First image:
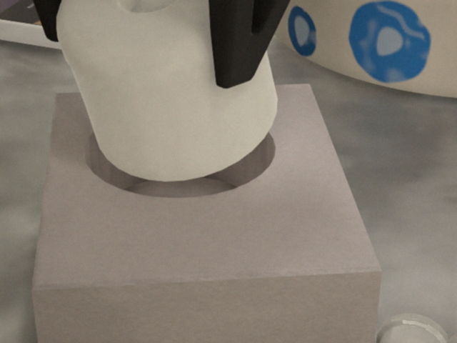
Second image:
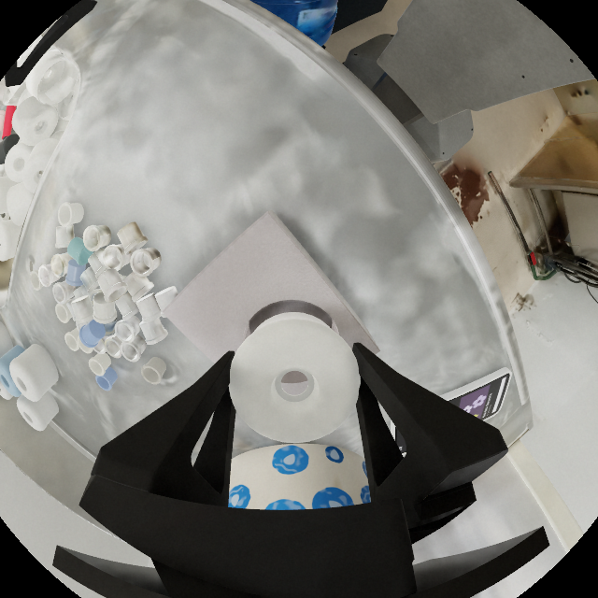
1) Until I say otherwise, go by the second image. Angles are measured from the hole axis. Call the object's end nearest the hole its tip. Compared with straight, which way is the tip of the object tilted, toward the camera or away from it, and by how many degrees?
Away from the camera, 19°

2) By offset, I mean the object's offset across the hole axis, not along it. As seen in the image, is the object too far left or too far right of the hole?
Too far right

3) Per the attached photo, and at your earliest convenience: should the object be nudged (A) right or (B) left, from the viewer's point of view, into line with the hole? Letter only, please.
B

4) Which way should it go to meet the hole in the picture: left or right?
Left

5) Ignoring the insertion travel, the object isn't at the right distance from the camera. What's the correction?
Bring it closer to the camera.
